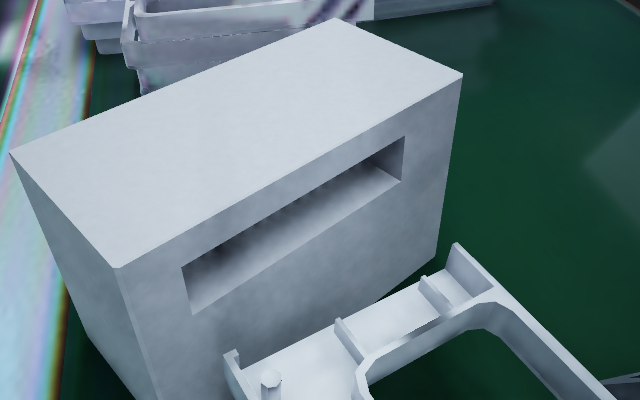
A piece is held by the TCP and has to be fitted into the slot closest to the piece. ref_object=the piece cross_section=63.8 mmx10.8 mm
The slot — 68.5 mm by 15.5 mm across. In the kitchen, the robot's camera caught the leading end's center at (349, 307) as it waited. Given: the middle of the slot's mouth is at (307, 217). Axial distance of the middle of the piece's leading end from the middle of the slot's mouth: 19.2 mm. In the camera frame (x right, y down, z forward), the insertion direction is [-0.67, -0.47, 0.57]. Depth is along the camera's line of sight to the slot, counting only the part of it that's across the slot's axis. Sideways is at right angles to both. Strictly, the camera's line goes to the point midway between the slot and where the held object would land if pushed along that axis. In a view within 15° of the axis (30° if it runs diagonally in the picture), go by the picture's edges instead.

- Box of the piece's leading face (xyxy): [222, 241, 457, 381]
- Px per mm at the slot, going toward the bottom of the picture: 4.2
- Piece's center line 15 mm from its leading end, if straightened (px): (397, 346)
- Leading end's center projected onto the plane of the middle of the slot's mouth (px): (295, 263)

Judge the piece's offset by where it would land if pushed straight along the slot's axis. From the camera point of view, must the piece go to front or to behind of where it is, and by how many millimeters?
To front, 8 mm

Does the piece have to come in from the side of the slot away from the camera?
Yes

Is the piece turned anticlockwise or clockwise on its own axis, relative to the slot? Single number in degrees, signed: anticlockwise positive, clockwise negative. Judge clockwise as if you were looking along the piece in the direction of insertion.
-1.4

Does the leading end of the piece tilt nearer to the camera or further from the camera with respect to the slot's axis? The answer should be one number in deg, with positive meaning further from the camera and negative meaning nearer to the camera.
1.0

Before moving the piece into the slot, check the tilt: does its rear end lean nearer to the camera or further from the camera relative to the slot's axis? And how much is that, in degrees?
Nearer, 1.0 deg

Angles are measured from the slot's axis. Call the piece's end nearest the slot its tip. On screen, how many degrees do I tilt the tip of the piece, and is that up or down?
11.5°, down

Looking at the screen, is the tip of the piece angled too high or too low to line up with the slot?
Too high

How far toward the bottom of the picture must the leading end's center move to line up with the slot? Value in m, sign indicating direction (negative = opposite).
-0.011
